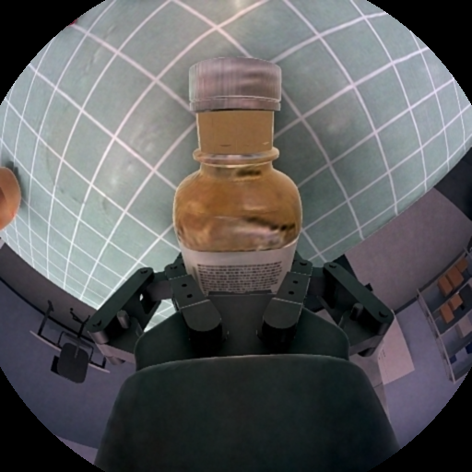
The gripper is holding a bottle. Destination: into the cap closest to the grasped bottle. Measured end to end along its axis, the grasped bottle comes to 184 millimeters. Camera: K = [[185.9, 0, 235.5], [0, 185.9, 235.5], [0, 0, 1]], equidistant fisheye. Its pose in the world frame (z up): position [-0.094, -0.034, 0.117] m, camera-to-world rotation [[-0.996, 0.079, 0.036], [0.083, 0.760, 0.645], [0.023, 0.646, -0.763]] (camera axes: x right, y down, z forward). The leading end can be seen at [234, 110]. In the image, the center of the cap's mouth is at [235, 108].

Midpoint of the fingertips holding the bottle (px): [237, 254]
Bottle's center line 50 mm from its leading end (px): [236, 203]
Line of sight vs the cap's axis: 90°
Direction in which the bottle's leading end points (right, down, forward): [-0.02, -0.78, -0.62]
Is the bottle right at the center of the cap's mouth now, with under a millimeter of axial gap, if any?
Yes
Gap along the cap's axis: 0.9 mm
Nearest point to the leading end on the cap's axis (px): [235, 110]
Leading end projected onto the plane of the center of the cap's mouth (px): [235, 108]
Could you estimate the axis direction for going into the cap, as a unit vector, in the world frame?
[-0.09, -1.00, -0.02]
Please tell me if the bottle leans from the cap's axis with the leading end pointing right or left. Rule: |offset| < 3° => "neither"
neither
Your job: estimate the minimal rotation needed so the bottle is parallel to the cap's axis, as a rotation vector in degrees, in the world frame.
[0, 0, -1]
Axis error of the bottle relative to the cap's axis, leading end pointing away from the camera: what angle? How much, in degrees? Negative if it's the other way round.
0
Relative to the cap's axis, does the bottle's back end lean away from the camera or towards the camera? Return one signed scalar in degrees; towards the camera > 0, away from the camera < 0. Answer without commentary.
0
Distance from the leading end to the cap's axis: 1.9 mm
